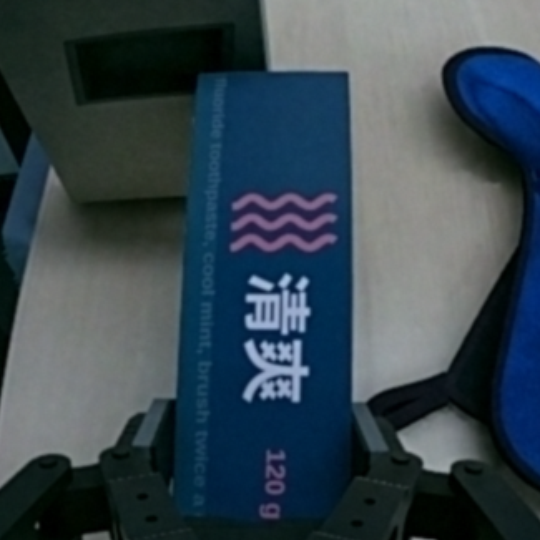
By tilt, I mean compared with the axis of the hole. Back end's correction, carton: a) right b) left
b
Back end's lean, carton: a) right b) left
a
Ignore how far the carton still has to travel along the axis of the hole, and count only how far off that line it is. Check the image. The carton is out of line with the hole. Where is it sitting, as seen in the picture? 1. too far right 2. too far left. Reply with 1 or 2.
1
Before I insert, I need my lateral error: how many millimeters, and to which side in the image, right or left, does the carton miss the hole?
44.7 mm, right
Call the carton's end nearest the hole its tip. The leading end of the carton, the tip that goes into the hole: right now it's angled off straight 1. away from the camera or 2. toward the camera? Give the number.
2
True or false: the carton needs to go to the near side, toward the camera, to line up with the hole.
True
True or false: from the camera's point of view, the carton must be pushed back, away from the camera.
False
